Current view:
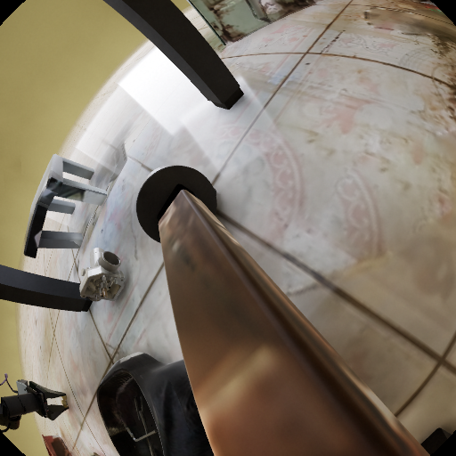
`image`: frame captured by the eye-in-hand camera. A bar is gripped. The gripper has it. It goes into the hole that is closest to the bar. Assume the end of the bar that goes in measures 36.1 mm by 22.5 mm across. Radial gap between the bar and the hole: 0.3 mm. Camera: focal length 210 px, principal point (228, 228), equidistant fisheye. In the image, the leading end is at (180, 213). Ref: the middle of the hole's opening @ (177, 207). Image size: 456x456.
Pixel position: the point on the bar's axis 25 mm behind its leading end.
(185, 224)

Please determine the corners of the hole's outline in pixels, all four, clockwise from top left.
(178, 182), (200, 196), (177, 231), (155, 218)

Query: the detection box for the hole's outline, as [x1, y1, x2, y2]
[155, 182, 200, 231]

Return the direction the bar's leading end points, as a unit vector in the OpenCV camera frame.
[-0.34, -0.37, 0.87]

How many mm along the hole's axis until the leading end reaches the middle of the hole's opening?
Unclear from nearly end-on: about 0 to 18 mm. A side view would help.

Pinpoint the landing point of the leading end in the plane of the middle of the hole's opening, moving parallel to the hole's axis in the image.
(178, 209)

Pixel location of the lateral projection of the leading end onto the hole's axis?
(179, 211)

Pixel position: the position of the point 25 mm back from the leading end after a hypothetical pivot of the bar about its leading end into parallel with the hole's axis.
(185, 222)

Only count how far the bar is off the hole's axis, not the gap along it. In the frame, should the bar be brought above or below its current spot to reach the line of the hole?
Above

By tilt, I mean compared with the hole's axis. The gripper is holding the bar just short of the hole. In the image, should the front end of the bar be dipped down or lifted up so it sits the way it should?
down

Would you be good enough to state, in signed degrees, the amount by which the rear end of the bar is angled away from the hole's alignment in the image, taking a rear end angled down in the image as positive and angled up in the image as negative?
+4°

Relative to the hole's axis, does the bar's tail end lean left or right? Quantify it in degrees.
1 degree left
